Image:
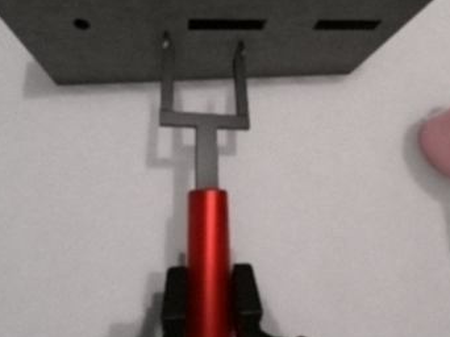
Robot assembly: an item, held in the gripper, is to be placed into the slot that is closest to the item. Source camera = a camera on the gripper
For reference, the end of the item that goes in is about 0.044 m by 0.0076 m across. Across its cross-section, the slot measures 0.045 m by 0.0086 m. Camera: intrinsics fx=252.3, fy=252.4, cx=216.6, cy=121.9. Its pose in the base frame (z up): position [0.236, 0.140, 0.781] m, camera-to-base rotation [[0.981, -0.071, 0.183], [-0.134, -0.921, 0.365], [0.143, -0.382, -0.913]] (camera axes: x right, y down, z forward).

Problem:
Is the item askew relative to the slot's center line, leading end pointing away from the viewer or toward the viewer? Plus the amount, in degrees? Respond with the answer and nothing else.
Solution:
Toward, 1 deg

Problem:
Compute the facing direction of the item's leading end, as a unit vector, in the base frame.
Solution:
[0.10, 0.99, 0.04]

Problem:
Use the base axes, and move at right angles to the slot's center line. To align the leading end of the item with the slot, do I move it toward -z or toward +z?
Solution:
+z

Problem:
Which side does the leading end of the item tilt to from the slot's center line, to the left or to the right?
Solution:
Right

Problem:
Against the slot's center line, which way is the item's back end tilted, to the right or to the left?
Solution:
Left

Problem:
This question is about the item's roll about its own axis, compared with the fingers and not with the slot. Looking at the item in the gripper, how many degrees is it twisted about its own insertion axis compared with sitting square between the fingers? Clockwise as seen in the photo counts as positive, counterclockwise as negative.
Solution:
8°

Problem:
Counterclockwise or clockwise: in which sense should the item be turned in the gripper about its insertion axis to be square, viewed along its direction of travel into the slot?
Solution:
Counterclockwise

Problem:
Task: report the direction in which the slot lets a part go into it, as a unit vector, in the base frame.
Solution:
[0.00, 1.00, 0.00]

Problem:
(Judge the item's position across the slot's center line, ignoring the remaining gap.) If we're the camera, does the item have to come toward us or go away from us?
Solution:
away from us

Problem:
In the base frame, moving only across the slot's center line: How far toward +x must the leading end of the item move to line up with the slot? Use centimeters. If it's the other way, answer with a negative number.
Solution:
1.40

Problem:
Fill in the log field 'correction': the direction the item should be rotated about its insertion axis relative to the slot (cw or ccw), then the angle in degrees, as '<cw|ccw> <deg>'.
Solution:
ccw 5

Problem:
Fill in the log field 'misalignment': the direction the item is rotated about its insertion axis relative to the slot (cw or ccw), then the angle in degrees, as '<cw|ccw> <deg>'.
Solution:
cw 5
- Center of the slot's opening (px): (227, 24)
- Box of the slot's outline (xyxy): [187, 18, 267, 30]
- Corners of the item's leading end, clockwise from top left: (164, 29), (243, 39), (241, 44), (163, 34)
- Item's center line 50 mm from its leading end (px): (205, 122)
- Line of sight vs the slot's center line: 48 deg
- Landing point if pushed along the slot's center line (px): (203, 26)
